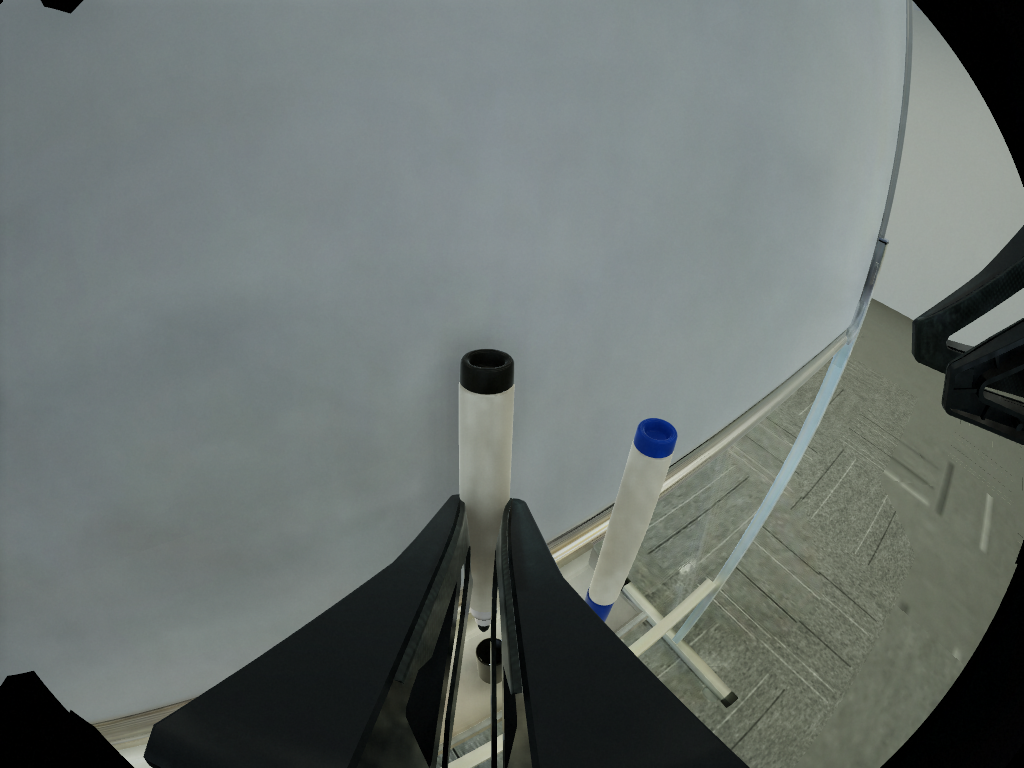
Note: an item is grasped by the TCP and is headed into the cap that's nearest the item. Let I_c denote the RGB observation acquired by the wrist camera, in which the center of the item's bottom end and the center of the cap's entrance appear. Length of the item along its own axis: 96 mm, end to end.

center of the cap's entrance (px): x=492, y=651
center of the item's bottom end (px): x=483, y=630
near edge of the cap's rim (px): x=492, y=664
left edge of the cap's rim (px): x=478, y=651
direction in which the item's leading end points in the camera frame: [-0.05, 0.88, 0.48]
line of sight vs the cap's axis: 20.5 deg
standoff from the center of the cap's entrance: 2.6 mm
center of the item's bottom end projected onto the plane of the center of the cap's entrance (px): x=483, y=633
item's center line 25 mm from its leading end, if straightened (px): x=483, y=596
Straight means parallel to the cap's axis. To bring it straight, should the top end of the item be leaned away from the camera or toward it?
Lean it 5.8 degrees toward the camera.
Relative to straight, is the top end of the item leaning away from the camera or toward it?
It leans 5.8 degrees away from the camera.
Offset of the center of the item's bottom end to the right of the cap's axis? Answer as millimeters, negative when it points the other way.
-2.7
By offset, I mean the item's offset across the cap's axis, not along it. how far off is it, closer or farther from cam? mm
farther, 6.7 mm
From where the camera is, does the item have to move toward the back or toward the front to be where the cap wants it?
front
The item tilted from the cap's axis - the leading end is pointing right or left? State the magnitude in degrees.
0.5 deg left
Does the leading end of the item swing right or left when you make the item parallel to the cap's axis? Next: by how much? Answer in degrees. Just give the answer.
0.5 deg right
